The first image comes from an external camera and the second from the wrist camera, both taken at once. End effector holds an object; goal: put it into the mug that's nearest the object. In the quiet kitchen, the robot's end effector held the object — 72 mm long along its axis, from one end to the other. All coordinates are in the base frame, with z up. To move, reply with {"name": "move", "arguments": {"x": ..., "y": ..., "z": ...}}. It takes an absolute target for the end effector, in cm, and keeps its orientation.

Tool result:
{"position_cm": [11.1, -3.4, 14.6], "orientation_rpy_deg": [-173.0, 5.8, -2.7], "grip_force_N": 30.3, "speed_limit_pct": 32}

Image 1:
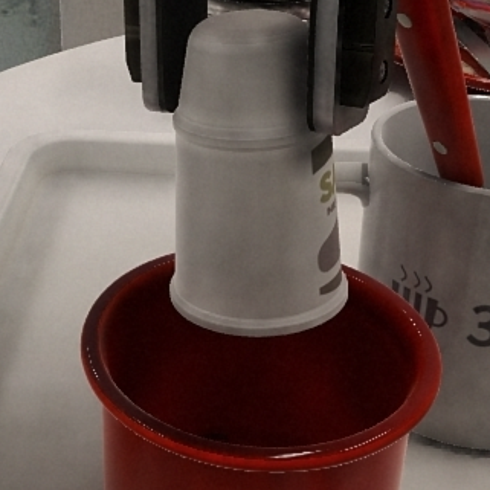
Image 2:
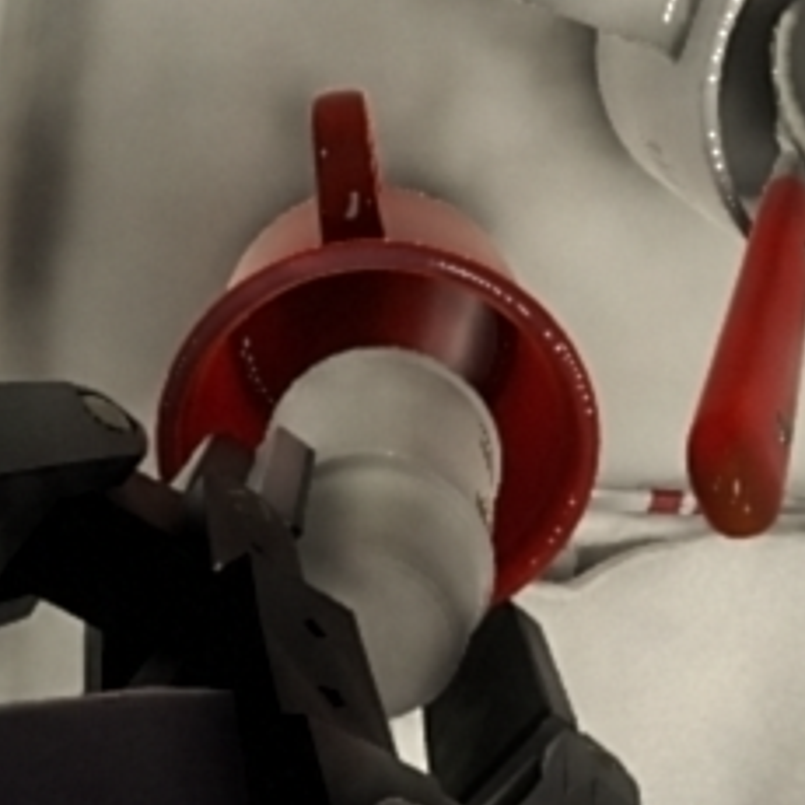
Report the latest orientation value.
[-173.0, 5.8, -2.7]
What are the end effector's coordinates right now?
[11.1, -3.4, 14.6]
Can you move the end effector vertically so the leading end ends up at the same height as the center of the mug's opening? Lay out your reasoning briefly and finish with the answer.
Now at [11.1, -3.4, 14.6]
Move by [0.0, 0.0, -1.0]
x: 11.1 + 0.0 = 11.1
y: -3.4 + 0.0 = -3.4
z: 14.6 - 1.0 = 13.6
So: {"name": "move", "arguments": {"x": 11.1, "y": -3.4, "z": 13.6}}
